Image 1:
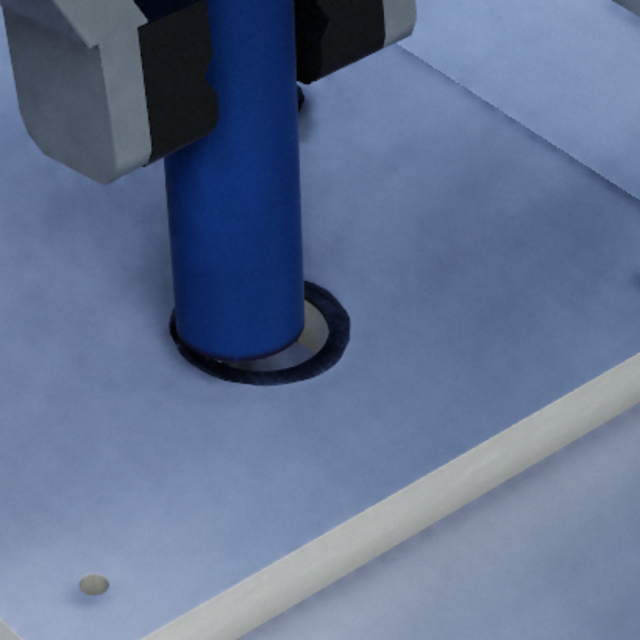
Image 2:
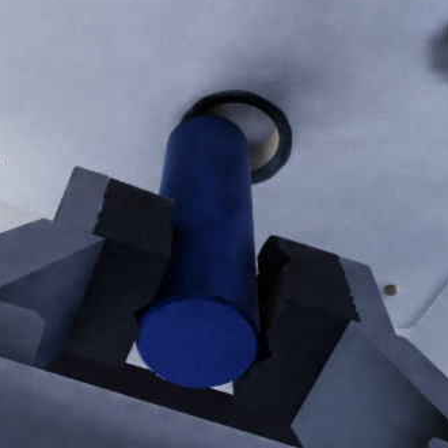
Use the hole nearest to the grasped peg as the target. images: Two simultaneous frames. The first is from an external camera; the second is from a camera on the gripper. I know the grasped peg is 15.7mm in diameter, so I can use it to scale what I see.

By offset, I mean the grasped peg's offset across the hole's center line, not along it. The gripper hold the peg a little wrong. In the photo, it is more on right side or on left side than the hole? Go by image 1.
Left side
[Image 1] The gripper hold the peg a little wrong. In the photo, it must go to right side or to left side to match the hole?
Right side
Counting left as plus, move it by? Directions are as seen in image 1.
-2 mm
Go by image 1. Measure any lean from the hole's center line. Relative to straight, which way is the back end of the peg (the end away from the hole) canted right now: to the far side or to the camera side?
Far side
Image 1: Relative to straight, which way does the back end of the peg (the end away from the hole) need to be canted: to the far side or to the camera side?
Camera side
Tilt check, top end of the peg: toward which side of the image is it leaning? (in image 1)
Left
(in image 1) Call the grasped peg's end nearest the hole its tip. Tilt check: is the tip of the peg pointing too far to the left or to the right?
right
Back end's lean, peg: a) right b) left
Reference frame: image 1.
b
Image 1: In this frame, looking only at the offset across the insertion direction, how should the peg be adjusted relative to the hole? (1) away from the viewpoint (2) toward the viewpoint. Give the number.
1
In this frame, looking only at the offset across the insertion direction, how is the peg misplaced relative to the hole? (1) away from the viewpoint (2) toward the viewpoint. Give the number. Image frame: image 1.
2
